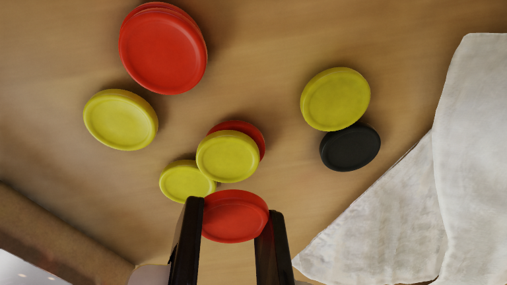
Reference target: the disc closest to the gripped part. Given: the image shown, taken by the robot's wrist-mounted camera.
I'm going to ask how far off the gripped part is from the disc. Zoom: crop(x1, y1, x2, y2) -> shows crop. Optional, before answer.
crop(130, 105, 310, 285)
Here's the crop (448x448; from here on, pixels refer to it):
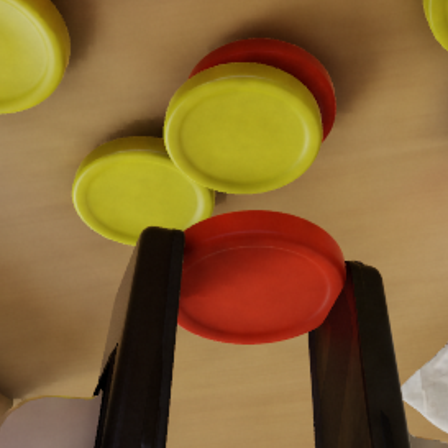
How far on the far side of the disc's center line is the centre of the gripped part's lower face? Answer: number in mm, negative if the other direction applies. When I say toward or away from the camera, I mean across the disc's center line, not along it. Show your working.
Leading end at (253, 267), disc at (243, 141)
Gap along the axis ≈ 26.7 mm
Pushed straight on, it lands at (253, 161)
Its miss has a component of 19.6 px further from the camera
Scale that way ≈ 3.63 px/mm
Offset = 19.6 / 3.63 = 5.4 mm
Answer: +5.4
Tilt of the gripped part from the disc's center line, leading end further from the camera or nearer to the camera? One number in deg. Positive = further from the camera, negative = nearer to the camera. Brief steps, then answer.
If it were straight, the gripped part would be seen about 53° from end-on
It's seen about 54° from end-on
Its tail end leans 54 - 53 = 1° further from the camera, so its leading end points nearer to the camera
Answer: -1
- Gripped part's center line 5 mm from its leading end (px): (253, 292)
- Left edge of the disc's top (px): (162, 141)
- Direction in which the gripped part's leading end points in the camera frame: [-0.07, -0.63, 0.77]
